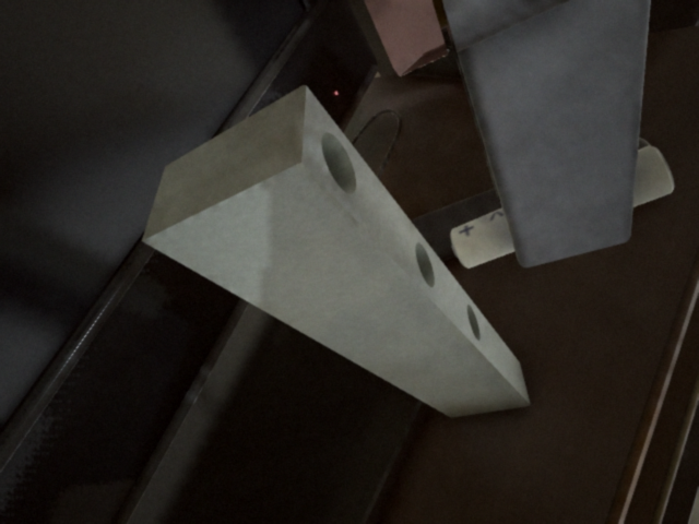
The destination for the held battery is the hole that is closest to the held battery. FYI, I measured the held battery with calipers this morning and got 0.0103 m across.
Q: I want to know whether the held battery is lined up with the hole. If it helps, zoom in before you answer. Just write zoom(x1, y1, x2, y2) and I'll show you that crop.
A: zoom(380, 180, 550, 350)
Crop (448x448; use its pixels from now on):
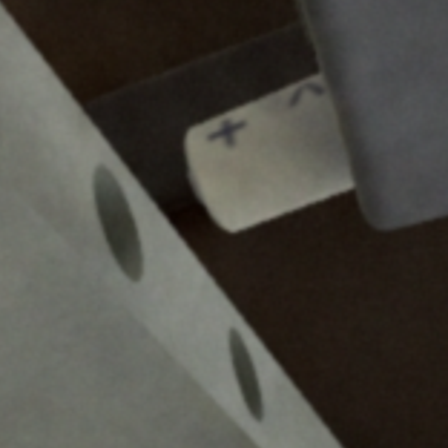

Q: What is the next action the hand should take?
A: Tilt the held battery's back end 4° down in the image and 2° farther from the camera, pivoting on its leading end. Move the held battery 1.1 mm down in the image and 1.1 mm farther from the camera. Then slide it straight in.
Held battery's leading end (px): (196, 186)
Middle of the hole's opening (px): (118, 223)
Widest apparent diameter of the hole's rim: 124 px
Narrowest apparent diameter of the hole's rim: 33 px
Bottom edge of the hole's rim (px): (138, 282)
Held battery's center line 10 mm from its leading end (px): (300, 144)
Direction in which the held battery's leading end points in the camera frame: [-0.82, 0.36, 0.45]
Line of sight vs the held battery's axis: 77°
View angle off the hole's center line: 75°
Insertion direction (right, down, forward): [-0.86, 0.30, 0.42]
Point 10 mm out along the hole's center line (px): (218, 191)

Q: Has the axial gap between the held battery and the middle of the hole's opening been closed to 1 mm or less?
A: No
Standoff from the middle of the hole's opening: 8.4 mm
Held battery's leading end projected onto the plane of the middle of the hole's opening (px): (112, 213)
